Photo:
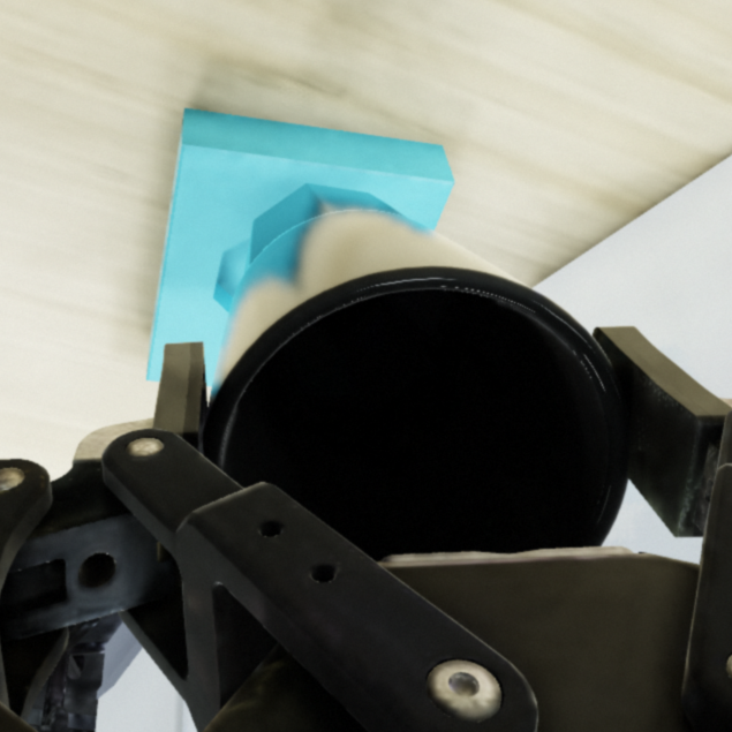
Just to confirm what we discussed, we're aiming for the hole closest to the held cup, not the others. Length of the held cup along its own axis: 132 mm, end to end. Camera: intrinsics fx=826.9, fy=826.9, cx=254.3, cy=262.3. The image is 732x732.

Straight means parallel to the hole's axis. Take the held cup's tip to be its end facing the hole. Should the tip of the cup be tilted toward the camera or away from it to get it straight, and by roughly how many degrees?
Toward the camera, 25°
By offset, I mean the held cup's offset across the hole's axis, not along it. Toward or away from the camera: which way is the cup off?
Toward the camera
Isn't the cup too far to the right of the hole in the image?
Yes
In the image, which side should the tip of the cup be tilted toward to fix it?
Right
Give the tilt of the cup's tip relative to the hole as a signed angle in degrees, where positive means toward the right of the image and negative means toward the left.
-4°
